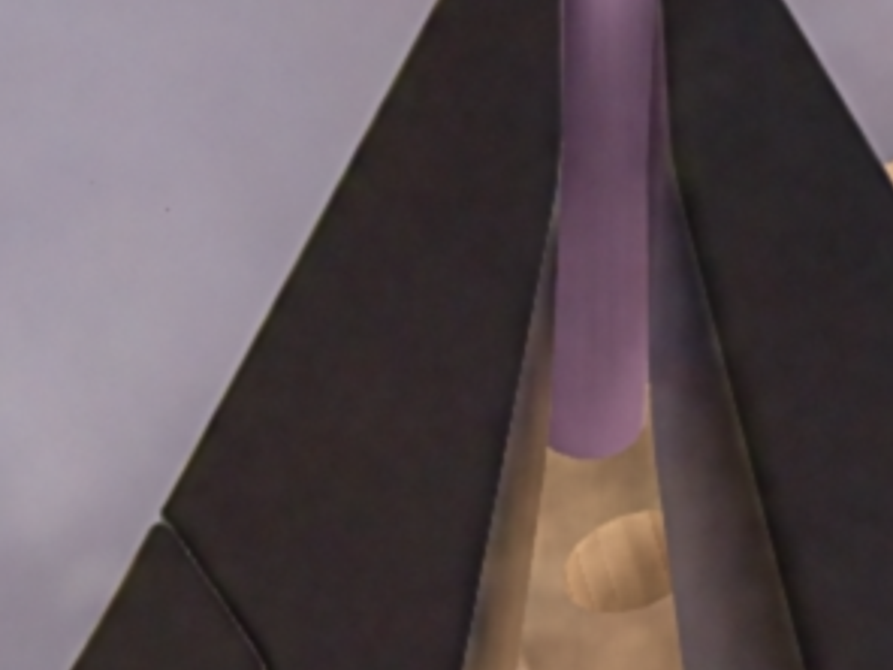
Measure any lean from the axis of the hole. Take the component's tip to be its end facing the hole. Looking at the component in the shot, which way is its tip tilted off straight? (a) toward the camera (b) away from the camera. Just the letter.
b
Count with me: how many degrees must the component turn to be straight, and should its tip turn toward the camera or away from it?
12 degrees, toward the camera.
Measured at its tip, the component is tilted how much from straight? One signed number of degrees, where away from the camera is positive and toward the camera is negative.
+12°
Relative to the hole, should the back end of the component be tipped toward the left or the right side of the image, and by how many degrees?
Toward the left side, 14 degrees
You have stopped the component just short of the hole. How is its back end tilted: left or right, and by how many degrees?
Right, 14°
